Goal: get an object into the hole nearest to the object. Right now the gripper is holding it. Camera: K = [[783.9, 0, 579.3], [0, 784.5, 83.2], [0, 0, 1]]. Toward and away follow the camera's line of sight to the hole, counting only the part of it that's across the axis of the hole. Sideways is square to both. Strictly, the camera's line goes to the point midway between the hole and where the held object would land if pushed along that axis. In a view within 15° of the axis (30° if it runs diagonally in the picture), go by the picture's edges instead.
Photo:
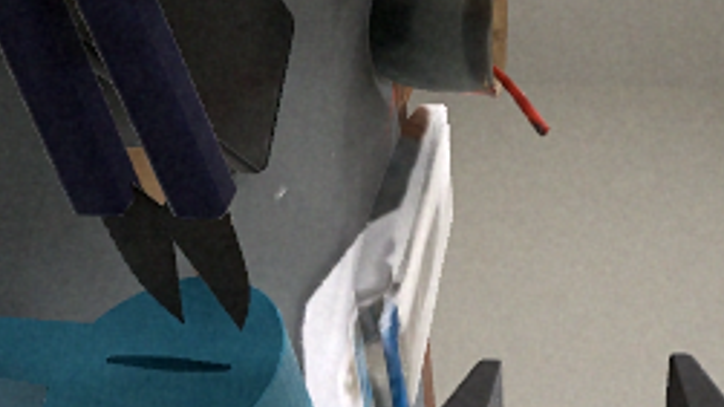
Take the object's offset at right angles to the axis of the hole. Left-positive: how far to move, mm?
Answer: 8.7 mm
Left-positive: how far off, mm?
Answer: -8.7 mm
